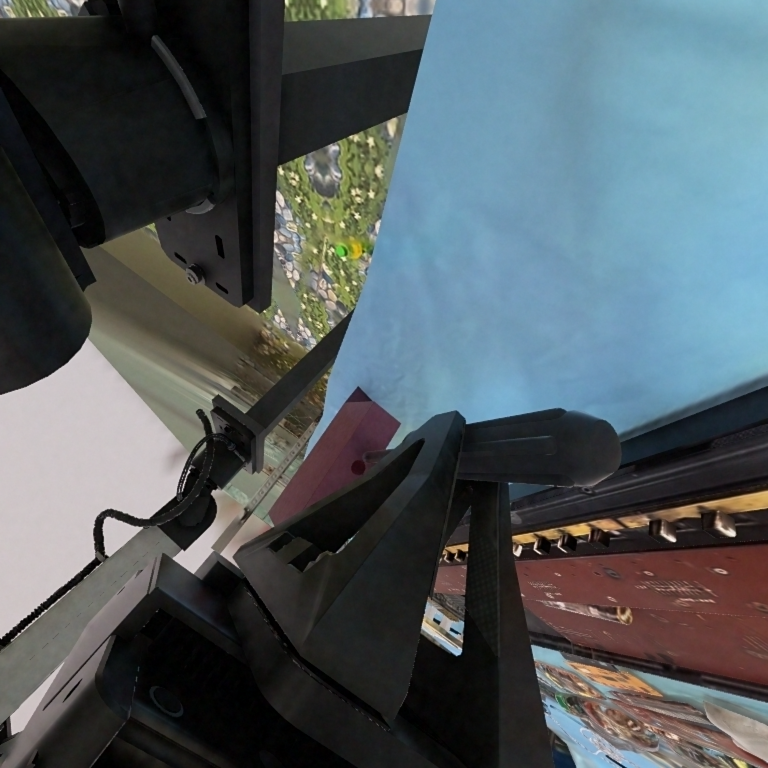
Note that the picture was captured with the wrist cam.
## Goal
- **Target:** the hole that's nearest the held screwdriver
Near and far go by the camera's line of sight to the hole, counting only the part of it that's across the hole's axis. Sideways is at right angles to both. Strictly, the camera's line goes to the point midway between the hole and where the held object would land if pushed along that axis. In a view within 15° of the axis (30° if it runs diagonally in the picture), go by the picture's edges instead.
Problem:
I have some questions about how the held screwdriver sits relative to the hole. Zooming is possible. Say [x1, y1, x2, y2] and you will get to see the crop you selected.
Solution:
[310, 420, 410, 520]
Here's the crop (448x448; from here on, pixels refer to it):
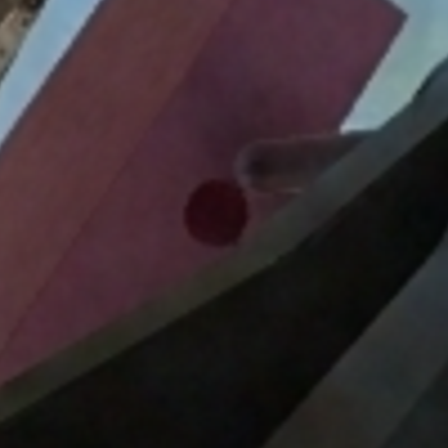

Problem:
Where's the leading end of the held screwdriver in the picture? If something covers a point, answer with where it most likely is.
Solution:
(252,168)

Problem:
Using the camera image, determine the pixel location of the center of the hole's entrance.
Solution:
(217,213)

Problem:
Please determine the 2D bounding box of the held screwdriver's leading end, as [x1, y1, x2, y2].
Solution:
[229, 142, 275, 193]

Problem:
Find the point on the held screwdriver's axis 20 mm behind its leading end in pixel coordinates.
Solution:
(328,164)

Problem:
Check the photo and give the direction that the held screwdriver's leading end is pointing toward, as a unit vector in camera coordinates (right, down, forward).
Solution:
[-0.47, 0.21, 0.85]

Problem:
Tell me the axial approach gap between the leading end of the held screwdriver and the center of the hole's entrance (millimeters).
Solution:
1.7 mm

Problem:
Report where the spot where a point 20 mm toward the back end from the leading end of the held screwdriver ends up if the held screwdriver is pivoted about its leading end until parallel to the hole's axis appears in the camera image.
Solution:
(325,191)

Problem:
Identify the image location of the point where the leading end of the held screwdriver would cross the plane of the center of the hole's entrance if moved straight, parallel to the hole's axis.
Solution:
(247,166)

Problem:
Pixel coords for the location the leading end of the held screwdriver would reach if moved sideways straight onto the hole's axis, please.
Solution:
(222,215)

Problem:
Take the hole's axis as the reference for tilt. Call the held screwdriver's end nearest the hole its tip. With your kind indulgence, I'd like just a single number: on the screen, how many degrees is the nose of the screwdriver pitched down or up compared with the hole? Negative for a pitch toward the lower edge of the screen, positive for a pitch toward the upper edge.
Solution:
-8°

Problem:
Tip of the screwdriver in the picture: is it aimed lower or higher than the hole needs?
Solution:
lower

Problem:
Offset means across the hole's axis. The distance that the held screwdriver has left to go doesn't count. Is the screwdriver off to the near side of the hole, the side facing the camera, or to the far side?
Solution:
far

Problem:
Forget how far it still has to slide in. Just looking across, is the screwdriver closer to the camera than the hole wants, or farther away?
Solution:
farther away

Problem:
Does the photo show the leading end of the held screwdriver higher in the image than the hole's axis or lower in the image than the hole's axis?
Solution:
Higher
